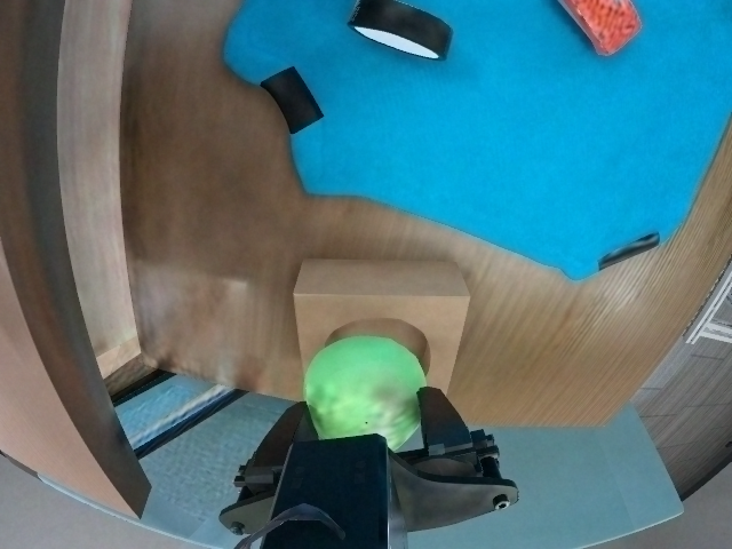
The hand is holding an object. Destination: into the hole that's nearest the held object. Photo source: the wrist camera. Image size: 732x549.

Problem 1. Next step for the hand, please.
Tilt the object's tail end 23° farther from the camera, pivoting on its leading end. Move the object 6.1 mm right and 5.7 mm farther from the camera. Then push it straight in.
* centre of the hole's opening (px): (377, 361)
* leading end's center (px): (366, 394)
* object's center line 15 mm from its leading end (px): (365, 409)
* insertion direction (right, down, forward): [0.00, -0.53, 0.85]
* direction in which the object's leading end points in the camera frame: [0.03, -0.15, 0.99]
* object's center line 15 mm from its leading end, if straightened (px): (366, 418)
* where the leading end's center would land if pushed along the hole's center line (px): (366, 354)
